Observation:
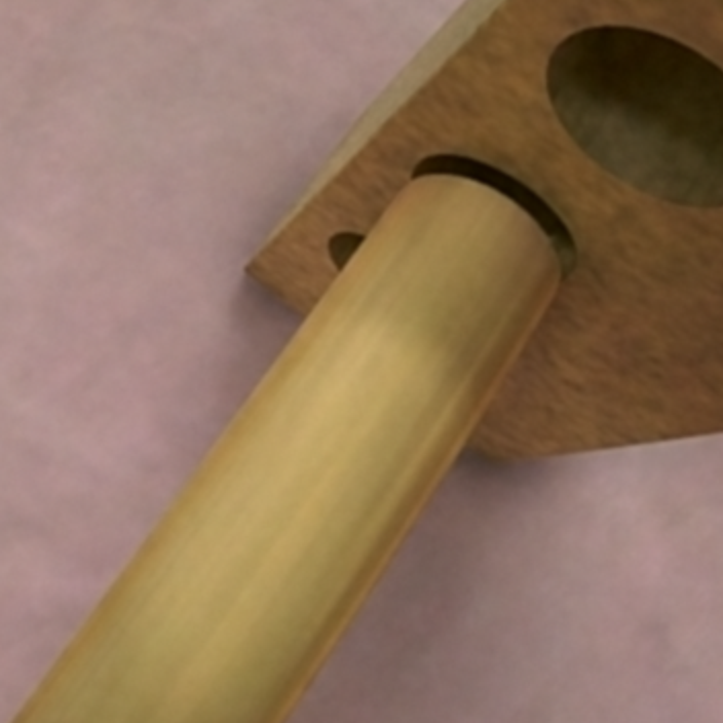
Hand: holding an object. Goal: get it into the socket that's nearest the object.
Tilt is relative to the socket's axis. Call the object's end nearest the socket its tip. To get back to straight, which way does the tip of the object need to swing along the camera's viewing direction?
Toward the camera
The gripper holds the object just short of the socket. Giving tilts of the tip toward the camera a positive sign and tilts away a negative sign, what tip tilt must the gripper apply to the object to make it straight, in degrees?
+5°
